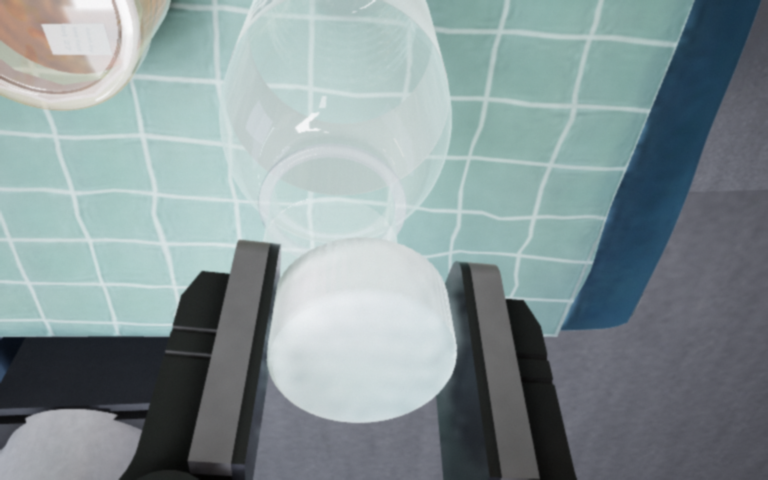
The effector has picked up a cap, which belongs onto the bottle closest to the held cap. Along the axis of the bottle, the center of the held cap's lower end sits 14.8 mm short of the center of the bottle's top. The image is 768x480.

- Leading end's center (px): (360, 306)
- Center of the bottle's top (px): (330, 251)
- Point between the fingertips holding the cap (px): (363, 313)
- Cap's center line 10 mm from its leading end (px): (362, 348)
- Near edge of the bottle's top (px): (330, 196)
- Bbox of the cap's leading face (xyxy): [272, 235, 447, 365]
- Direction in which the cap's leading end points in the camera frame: [-0.05, -0.59, 0.81]
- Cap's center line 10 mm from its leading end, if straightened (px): (361, 351)
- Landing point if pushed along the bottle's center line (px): (360, 250)
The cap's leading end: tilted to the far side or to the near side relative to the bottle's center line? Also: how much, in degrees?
Far side, 4°
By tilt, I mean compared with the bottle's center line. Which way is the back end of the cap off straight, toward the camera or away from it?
Toward the camera, by 4°.
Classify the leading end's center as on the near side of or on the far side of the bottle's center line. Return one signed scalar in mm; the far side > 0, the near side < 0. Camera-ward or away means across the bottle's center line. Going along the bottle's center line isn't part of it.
-0.4
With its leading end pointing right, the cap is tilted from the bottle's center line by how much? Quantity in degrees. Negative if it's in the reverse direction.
-1
